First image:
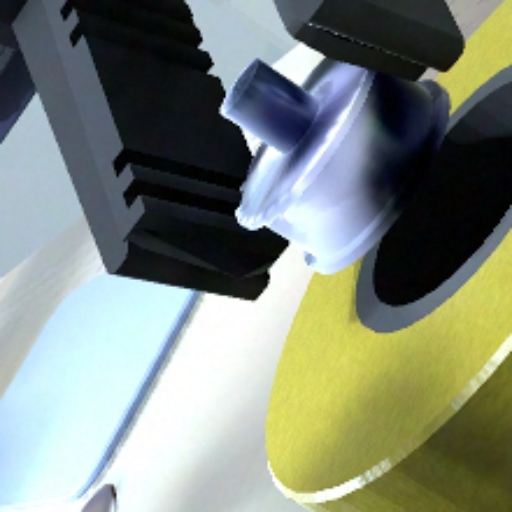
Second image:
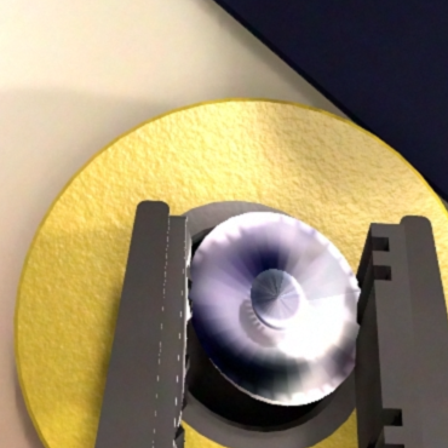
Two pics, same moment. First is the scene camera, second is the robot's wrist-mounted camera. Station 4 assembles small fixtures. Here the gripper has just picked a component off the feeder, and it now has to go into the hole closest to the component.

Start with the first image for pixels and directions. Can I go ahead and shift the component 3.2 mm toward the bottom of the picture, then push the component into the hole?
No. That move goes the wrong way. Shift the component 3.2 mm toward the top of the picture. Then push it straight in.
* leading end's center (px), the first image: (378, 178)
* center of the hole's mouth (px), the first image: (456, 190)
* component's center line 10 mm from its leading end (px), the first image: (290, 121)
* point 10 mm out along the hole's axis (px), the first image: (372, 133)
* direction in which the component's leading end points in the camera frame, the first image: [0.78, 0.52, 0.34]
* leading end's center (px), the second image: (276, 316)
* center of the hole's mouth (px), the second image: (252, 327)
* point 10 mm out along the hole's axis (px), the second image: (255, 325)
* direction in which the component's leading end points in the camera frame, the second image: [-0.10, 0.08, 0.99]
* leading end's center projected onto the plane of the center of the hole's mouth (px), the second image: (273, 317)
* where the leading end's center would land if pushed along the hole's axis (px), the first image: (438, 217)
